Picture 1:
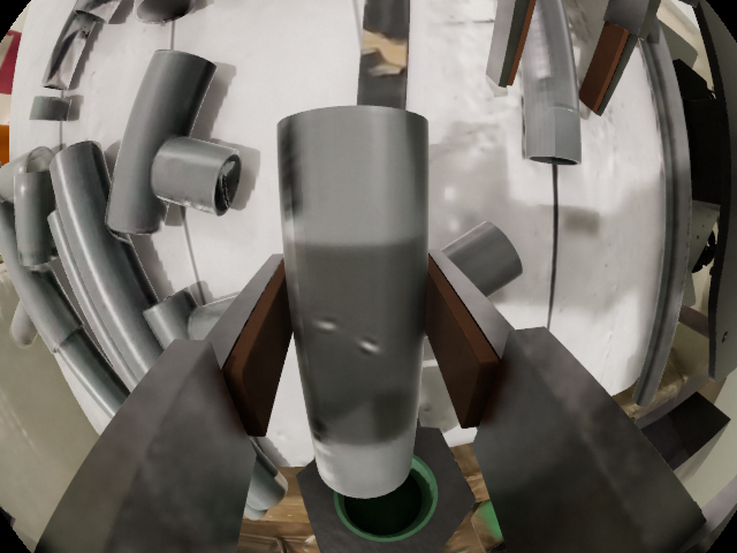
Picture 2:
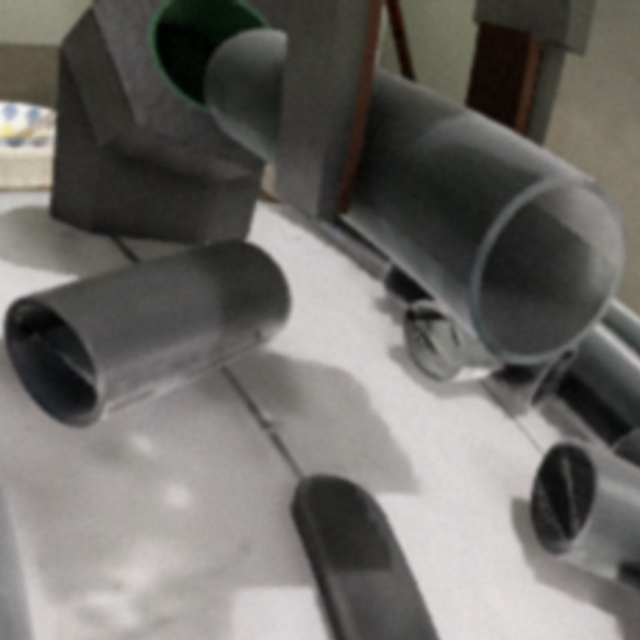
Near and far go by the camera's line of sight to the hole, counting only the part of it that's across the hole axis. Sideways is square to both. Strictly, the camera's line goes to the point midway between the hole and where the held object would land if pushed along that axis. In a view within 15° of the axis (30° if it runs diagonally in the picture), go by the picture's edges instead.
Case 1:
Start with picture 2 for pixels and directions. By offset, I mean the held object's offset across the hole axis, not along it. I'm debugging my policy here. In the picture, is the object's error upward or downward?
Downward

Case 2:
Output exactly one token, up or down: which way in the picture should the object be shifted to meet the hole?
up

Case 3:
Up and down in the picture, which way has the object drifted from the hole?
Down

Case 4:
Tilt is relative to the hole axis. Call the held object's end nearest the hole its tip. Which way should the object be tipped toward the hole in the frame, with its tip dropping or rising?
dropping

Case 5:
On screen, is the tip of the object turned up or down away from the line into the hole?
up

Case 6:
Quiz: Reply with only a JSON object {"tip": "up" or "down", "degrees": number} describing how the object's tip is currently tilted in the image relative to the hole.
{"tip": "up", "degrees": 20.0}
